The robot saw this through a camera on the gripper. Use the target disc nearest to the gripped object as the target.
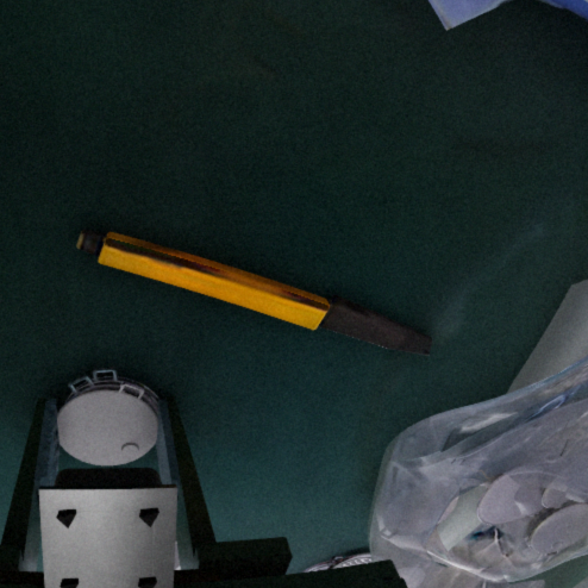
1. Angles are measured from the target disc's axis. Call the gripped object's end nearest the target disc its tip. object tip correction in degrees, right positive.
5.0
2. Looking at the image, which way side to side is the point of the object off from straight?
Left
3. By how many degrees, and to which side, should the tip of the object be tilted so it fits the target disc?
5.0° to the right
